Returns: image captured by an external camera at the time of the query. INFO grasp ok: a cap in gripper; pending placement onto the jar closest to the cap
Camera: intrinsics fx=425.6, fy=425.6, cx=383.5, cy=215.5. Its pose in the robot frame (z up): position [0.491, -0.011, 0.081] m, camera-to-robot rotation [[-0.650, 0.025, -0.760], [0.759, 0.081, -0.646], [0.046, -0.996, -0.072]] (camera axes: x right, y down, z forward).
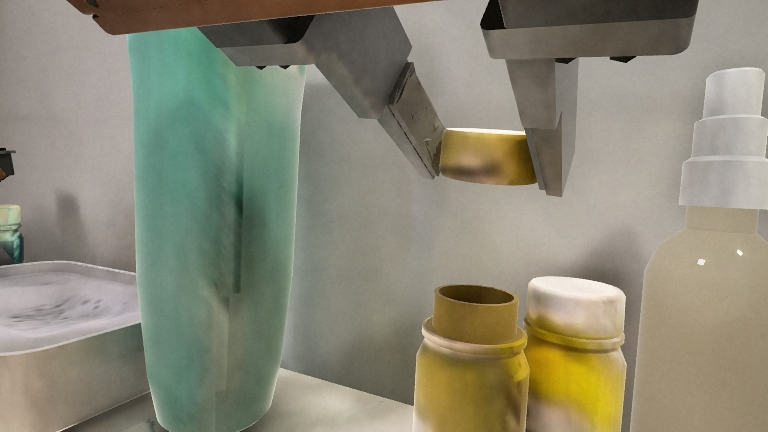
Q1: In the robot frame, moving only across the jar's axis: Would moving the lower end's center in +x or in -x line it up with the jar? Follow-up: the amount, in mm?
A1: +x, 5 mm
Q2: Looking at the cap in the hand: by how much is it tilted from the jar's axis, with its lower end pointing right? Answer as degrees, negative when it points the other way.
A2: -2
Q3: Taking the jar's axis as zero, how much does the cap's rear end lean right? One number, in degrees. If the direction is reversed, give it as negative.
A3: 2
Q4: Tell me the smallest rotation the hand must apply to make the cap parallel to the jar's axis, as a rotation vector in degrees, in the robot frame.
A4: [7, -8, 0]
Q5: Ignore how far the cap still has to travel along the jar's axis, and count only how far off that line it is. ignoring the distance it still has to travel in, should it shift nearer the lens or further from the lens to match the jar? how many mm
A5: nearer the lens, 5 mm
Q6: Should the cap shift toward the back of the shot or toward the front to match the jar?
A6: Toward the front
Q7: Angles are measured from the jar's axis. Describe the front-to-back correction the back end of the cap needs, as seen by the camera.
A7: Leaning away from the camera
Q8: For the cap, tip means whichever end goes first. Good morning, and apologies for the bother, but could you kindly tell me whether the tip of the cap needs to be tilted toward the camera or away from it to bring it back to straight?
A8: Toward
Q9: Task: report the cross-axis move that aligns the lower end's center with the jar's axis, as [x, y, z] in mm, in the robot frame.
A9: [5.3, 0.8, 0.0]
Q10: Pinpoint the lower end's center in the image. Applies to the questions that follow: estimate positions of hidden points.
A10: (488, 176)
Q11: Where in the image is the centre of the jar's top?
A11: (475, 293)
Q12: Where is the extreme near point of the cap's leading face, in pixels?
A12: (487, 184)
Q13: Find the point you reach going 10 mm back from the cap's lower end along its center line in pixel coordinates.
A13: (491, 145)
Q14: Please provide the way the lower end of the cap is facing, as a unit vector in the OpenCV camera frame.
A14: [-0.04, 0.97, 0.25]
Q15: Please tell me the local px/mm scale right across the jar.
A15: 3.2
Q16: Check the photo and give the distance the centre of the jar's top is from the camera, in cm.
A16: 14.0 cm
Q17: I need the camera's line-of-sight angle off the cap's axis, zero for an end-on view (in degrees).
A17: 82 degrees
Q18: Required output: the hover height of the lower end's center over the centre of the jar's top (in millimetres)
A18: 37 mm
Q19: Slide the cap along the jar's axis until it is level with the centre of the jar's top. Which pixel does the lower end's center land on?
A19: (481, 290)
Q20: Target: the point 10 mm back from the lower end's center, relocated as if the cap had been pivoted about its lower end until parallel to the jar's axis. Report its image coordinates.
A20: (490, 145)
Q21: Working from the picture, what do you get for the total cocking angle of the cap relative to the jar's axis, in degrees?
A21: 10 degrees
